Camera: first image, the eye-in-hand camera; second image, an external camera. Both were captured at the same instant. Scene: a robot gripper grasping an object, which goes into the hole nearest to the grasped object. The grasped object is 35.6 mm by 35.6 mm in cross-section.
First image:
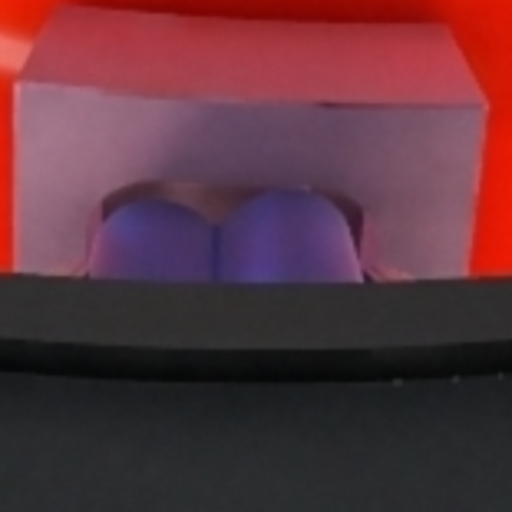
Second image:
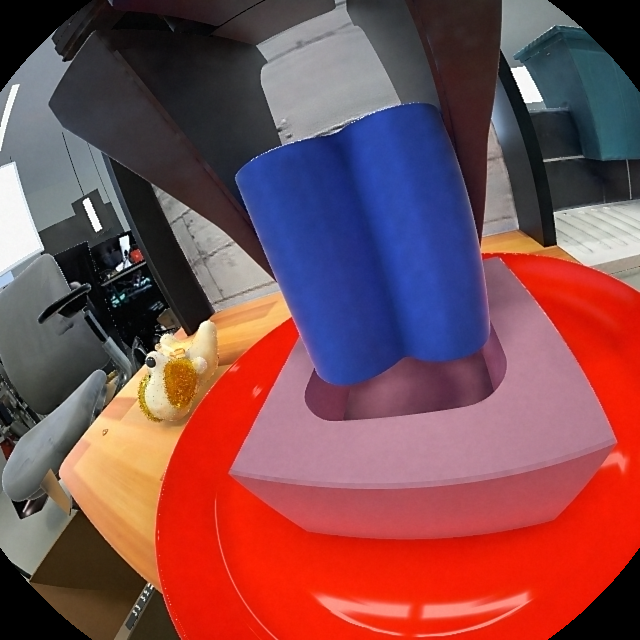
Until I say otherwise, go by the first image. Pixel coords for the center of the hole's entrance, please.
[228, 307]

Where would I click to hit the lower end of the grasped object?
[228, 305]

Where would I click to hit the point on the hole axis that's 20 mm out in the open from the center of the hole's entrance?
[226, 384]

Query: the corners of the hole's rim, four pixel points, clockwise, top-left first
[87, 174], [385, 189], [360, 419], [84, 406]

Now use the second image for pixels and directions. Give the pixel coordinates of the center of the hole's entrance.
[401, 341]

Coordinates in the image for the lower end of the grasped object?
[397, 326]

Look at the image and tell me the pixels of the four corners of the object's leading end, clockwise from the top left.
[333, 314], [450, 281], [505, 346], [309, 393]

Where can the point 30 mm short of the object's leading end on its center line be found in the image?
[356, 192]

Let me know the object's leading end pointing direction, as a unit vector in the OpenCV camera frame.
[0.35, 0.87, 0.35]

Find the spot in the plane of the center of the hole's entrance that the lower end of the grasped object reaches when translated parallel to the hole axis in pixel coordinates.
[400, 335]

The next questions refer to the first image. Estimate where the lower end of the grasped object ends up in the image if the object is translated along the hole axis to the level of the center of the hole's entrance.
[228, 295]

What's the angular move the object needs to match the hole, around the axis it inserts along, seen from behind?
8 degrees clockwise

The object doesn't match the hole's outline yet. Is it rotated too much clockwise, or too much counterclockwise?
It's rotated too much counterclockwise.

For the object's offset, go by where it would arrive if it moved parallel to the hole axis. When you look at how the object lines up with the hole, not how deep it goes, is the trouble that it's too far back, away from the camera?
No

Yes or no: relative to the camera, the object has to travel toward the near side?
No

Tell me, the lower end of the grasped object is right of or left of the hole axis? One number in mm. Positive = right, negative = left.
-0.1

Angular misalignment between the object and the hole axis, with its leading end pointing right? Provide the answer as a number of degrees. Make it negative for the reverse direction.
-1

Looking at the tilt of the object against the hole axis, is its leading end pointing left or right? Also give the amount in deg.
left, 1°

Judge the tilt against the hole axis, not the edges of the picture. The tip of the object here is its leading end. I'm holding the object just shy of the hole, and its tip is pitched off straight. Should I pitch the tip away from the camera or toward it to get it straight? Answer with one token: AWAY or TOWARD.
TOWARD

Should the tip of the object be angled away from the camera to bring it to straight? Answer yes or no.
no

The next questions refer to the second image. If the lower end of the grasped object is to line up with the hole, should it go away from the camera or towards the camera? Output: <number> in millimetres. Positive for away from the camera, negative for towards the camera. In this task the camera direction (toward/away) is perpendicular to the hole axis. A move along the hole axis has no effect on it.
-2.1

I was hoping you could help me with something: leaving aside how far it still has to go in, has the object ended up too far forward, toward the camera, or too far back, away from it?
back
